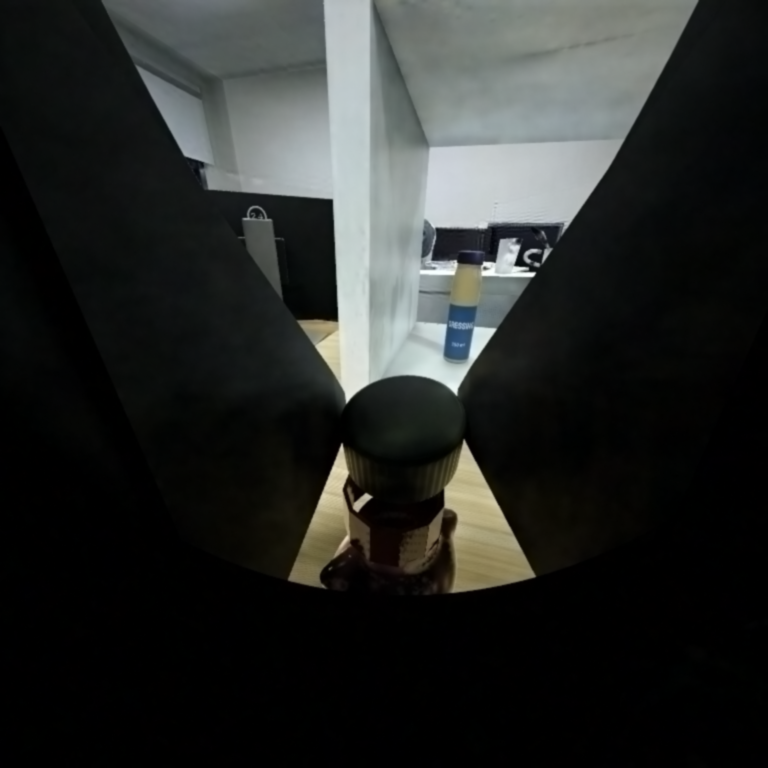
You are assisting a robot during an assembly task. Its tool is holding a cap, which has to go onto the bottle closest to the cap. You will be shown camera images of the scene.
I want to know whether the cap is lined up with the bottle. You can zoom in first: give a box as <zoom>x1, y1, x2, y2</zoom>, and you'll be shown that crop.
<zoom>260, 320, 500, 560</zoom>
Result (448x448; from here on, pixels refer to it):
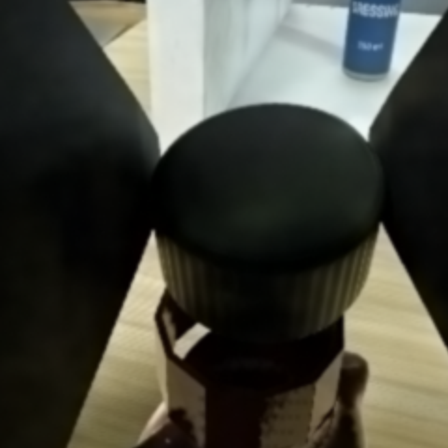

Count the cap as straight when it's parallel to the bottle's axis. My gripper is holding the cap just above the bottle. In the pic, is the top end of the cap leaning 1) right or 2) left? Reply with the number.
2

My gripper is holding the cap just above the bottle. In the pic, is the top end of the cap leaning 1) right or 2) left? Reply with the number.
2

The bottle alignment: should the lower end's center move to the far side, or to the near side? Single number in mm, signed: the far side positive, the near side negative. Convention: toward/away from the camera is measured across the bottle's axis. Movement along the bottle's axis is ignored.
-7.8

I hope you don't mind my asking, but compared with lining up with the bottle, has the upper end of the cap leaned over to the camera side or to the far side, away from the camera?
Camera side

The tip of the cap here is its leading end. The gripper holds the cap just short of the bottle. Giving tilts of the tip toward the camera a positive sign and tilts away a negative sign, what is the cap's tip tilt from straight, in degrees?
-16°

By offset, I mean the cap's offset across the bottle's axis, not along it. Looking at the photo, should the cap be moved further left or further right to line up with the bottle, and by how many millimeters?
Further left, 1.9 mm

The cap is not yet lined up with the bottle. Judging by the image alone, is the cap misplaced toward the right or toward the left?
Toward the right

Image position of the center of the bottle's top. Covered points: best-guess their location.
(249, 311)

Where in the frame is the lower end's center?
(264, 242)

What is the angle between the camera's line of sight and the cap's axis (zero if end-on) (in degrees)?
35

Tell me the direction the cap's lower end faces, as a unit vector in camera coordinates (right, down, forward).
[0.05, 0.74, 0.67]

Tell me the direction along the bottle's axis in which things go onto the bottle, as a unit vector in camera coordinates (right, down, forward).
[-0.03, 0.89, 0.45]

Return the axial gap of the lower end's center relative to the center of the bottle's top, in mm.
9.3

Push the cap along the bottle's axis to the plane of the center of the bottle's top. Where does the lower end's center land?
(262, 281)

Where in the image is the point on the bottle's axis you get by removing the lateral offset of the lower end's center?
(252, 271)
